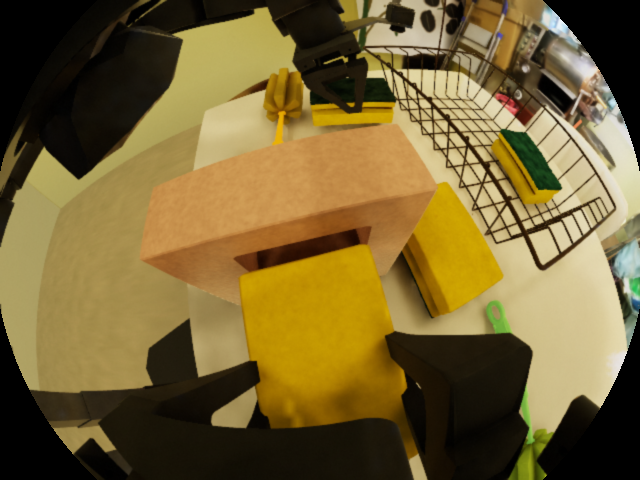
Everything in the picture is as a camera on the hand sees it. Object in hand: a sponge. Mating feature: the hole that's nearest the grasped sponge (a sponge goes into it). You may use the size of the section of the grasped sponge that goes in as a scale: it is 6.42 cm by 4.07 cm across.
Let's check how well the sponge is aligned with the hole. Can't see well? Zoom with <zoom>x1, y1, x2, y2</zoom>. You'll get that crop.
<zoom>160, 190, 450, 480</zoom>
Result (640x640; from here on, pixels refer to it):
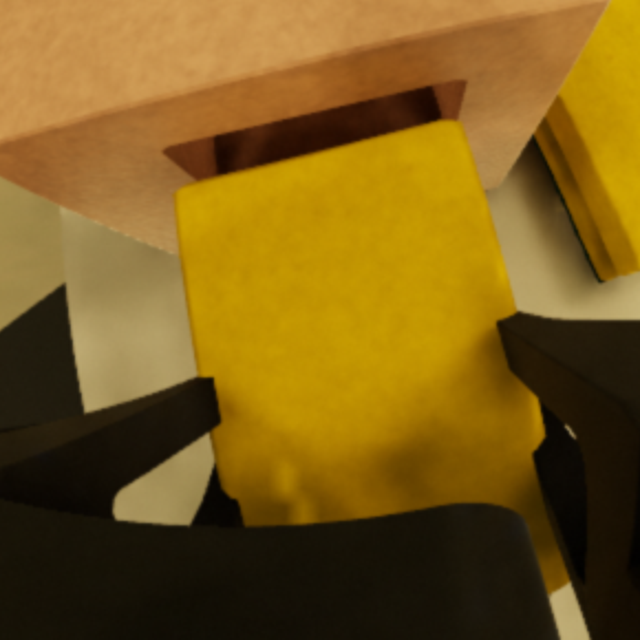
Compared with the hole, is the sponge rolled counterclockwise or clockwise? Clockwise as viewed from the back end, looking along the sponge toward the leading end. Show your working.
Across its leading end, its midline runs from [209, 203] to [454, 141]
Matched to the hole, that would run from [205, 200] to [454, 145]
So it's rolled about 5° counterclockwise
Answer: Counterclockwise
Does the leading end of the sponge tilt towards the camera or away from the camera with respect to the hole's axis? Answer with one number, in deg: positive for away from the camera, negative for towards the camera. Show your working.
If it were straight, the sponge would be seen about 71° from end-on
It's seen about 73° from end-on
Its back end leans 73 - 71 = 2° away from the camera, so its leading end points towards the camera
Answer: -2
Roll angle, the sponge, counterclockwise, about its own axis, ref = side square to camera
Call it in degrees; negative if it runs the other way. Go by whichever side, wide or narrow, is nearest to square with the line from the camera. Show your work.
Across its leading end, its midline runs from [209, 203] to [454, 141]
Square to the camera, that would run from [202, 198] to [452, 148]
So it's rolled about 9° counterclockwise
Answer: 9
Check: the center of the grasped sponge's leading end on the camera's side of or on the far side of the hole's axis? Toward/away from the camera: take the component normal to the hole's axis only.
Far side
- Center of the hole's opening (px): [324, 149]
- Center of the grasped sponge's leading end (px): [327, 174]
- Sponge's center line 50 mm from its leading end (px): [372, 382]
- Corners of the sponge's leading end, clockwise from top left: [171, 184], [456, 110], [453, 164], [238, 217]
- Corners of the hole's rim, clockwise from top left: [157, 148], [468, 76], [450, 148], [221, 200]
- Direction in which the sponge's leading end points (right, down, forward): [-0.21, -0.89, 0.41]
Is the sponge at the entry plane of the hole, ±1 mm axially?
No
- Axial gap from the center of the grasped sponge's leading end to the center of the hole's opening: 4.2 mm
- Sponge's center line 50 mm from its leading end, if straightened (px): [372, 382]
